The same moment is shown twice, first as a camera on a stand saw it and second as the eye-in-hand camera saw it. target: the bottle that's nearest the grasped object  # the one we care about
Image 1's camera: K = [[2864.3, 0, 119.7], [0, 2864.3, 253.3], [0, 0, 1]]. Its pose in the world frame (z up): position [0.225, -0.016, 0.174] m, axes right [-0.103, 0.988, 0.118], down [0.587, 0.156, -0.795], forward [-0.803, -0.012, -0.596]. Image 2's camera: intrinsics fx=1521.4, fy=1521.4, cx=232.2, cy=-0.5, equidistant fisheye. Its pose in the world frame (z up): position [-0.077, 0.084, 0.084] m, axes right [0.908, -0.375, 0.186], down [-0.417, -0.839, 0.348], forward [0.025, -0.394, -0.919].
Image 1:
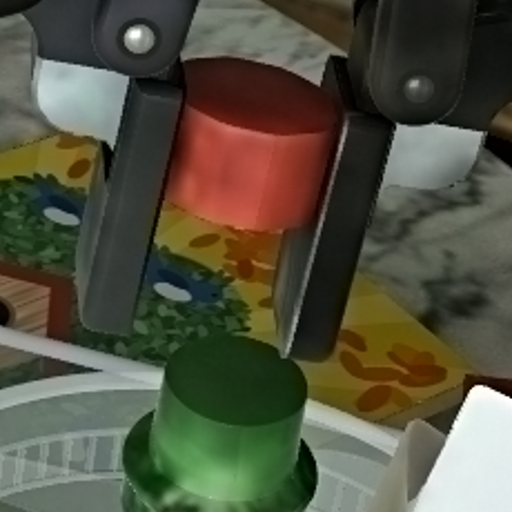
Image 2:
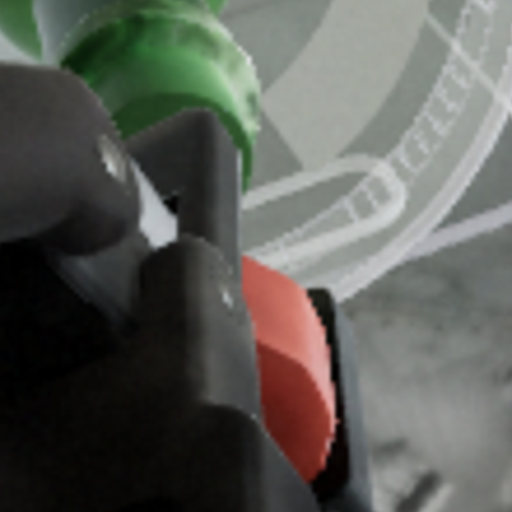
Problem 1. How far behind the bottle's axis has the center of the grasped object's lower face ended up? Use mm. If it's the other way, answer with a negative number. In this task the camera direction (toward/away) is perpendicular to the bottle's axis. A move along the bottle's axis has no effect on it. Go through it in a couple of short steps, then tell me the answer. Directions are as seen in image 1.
Image 1: leading end at (231, 189), bottle at (236, 379)
Image 2: leading end at (210, 347), bottle at (170, 170)
Let g be the gap along the axis, d the offset away from image 1's camera, and s the offset to the right in image 1
s ≈ -5.1 mm
In image 1 it looks 24.8 mm out along the axis: 0.78 g + 0.62 d + 0.01 s = 24.8
In image 2 it looks -1.9 mm across the axis (right is positive): -1.0 d - 0.09 s = -1.9
Solving: g = 30.0 mm, d = 2.4 mm
Answer: 2.4
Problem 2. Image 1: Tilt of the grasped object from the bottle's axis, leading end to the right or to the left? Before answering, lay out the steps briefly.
Leading end at (231, 189)
10 mm back along its center line: (248, 123)
If it were straight, that would be at (242, 128)
The difference has a component of 4.8 px to the right
At about 7.57 px/mm, that's 4.8 / 7.57 = 0.6 mm
Its back end leans asin(0.6 / 10) = 3° that way, so its leading end points to the left
Answer: left
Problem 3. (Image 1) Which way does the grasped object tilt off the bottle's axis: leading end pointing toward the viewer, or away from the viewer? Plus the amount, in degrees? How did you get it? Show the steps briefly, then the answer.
If it were straight, the grasped object would be seen about 55° from end-on
It's seen about 64° from end-on
Its back end leans 64 - 55 = 9° away from the viewer, so its leading end points toward the viewer
Answer: 9 deg toward
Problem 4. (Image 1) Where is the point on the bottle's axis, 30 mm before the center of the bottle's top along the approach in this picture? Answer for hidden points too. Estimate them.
(268, 206)
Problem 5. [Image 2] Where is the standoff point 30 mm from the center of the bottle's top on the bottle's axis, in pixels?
(214, 302)
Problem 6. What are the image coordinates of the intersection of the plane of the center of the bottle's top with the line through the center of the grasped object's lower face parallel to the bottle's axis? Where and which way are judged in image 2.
(167, 211)
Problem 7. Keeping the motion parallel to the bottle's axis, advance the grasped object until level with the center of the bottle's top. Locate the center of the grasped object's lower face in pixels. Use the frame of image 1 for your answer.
(201, 362)
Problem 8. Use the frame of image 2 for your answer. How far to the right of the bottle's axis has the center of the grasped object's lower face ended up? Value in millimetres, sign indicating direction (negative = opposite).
-1.8
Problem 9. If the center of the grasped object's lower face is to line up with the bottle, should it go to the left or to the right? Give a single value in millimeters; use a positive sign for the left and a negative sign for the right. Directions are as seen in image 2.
-1.8
